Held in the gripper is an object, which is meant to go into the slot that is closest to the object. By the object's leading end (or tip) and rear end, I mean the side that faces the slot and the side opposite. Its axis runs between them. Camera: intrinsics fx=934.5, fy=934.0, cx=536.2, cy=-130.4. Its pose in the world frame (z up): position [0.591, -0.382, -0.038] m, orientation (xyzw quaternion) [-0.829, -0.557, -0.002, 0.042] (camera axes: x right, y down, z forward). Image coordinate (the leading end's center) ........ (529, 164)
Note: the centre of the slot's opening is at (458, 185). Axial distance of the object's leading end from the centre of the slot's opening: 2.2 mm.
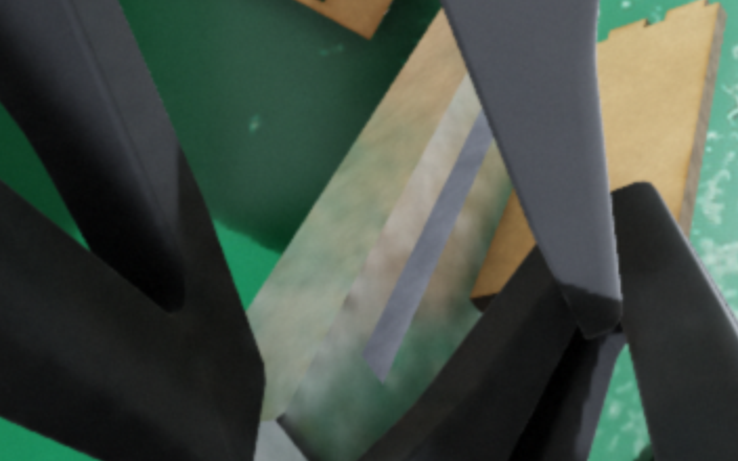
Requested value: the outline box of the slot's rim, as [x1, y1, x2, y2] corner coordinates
[361, 51, 522, 384]

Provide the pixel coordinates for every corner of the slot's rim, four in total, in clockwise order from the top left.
(509, 51), (522, 73), (382, 384), (361, 355)

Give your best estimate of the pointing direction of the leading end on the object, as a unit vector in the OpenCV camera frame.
[-0.81, 0.37, 0.45]

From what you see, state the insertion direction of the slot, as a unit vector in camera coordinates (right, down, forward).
[-0.84, 0.36, 0.40]

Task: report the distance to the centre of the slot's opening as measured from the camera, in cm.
14.2 cm

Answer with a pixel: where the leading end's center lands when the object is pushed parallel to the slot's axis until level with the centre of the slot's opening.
(518, 167)

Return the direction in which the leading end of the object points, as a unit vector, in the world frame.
[0.02, -0.85, -0.52]

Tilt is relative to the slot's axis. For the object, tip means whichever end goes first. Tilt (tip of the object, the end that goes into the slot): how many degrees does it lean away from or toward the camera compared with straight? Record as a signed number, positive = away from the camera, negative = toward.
3°

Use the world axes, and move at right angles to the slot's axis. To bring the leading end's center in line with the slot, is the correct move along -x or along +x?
-x

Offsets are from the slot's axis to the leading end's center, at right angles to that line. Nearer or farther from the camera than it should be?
farther

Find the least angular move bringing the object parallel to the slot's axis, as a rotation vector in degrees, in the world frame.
[-3, 0, -1]

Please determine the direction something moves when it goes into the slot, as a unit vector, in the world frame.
[0.00, -0.88, -0.47]

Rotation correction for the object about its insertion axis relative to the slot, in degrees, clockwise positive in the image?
+2

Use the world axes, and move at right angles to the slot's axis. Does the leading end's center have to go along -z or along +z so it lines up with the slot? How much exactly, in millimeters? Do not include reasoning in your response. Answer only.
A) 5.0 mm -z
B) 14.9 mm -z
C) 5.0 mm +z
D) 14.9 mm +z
D

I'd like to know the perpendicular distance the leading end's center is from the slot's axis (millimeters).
17.4 mm
